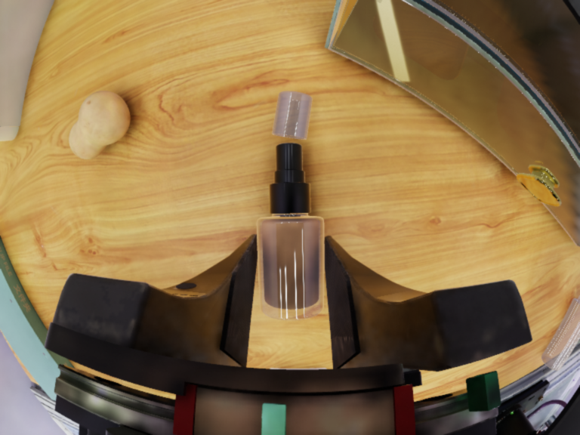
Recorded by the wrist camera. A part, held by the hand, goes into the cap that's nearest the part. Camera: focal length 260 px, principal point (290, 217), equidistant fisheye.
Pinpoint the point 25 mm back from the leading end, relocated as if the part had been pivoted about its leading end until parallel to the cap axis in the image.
(282, 189)

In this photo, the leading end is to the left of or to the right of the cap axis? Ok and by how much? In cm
0.06 cm right

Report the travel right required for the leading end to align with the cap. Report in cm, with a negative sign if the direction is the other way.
-0.06

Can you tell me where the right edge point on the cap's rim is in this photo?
(305, 139)

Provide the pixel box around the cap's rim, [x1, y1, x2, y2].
[273, 133, 305, 139]

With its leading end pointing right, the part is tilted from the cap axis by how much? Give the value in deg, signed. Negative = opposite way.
-9.4

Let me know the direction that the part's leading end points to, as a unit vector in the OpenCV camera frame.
[-0.02, -1.00, -0.03]

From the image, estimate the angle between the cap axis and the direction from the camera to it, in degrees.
85.7

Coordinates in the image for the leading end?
(288, 145)

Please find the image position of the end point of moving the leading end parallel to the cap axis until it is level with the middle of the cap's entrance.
(290, 136)

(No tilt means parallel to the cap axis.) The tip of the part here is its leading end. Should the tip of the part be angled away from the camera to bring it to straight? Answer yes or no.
no

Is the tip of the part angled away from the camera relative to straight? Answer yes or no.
yes

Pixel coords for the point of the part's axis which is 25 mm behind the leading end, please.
(289, 190)

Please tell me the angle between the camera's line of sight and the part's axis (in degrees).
76.1

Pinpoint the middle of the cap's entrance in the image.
(289, 136)
